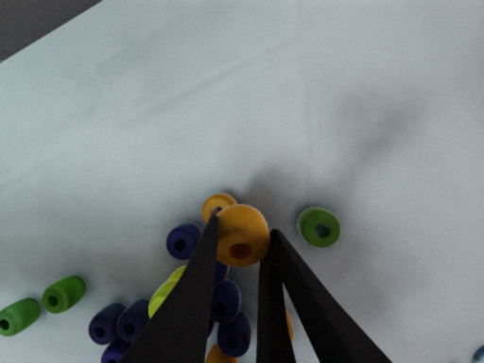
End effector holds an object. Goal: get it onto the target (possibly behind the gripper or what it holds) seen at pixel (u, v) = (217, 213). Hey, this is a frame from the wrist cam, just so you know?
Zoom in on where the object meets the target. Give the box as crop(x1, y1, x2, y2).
crop(180, 170, 310, 300)
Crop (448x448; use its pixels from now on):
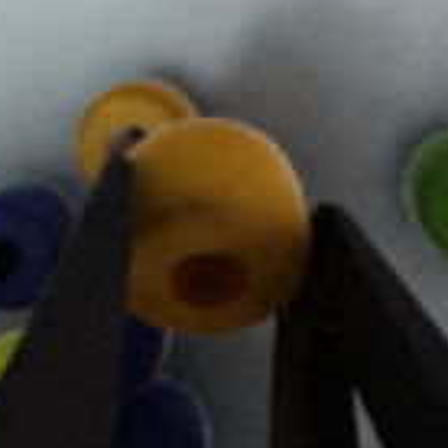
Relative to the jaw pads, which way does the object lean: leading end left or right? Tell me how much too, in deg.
0°
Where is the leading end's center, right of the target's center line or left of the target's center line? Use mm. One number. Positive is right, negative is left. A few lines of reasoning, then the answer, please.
Leading end at (204, 177), target at (130, 150)
Gap along the axis ≈ 31.3 mm
Pushed straight on, it lands at (222, 133)
Its miss has a component of 92.4 px right
Scale that way ≈ 4.53 px/mm
Offset = 92.4 / 4.53 = 20.4 mm
So: +20.4
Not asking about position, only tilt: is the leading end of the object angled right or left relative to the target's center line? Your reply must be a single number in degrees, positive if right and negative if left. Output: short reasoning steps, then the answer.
Leading end at (204, 177)
10 mm back along its center line: (206, 228)
If it were straight, that would be at (194, 199)
The difference has a component of 10.2 px right
At about 7.06 px/mm, that's 10.2 / 7.06 = 1.4 mm
Its back end leans asin(1.4 / 10) = 8° that way, so its leading end points left
So: -8
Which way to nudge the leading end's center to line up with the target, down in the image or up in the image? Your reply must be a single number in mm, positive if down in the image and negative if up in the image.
+4.4
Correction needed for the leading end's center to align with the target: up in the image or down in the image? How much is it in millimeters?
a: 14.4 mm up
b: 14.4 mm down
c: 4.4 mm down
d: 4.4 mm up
c
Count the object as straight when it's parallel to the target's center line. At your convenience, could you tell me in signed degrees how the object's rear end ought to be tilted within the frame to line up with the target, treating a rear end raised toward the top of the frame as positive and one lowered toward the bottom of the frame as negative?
+26°
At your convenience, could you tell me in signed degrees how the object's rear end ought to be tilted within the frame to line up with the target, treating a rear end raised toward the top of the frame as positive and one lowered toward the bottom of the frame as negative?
+26°
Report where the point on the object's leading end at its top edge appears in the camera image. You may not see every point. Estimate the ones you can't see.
(205, 111)
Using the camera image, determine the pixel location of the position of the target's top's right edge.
(187, 152)
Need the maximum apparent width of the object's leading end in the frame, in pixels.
163 px
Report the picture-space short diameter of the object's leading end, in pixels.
122 px
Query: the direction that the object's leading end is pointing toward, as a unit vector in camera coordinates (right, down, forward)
[-0.05, -0.49, 0.87]
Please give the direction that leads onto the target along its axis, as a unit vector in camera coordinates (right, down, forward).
[0.11, -0.05, 0.99]
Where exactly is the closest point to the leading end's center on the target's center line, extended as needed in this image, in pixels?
(79, 200)
